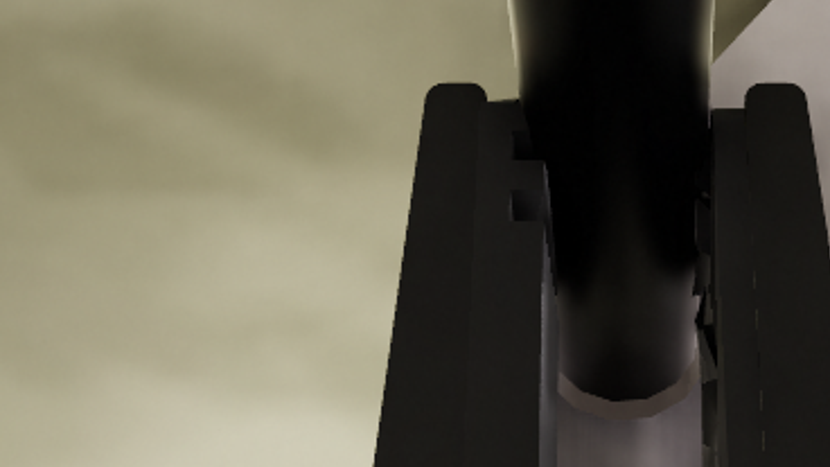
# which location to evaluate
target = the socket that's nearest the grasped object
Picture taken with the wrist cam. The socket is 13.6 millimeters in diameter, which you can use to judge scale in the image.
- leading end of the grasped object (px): (623, 336)
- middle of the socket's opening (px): (623, 340)
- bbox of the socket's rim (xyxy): [538, 266, 708, 420]
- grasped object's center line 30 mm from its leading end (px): (614, 65)
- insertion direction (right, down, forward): [-0.01, 0.52, 0.86]
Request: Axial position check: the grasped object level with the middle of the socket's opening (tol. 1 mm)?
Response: yes
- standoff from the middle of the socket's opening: 0.9 mm
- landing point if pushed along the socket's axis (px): (623, 342)
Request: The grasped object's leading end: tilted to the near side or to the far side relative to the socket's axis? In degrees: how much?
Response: near side, 6°
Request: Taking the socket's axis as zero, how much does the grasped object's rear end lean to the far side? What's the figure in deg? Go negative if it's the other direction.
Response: +6
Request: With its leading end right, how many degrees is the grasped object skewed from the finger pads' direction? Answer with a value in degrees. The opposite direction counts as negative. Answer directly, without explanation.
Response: 0
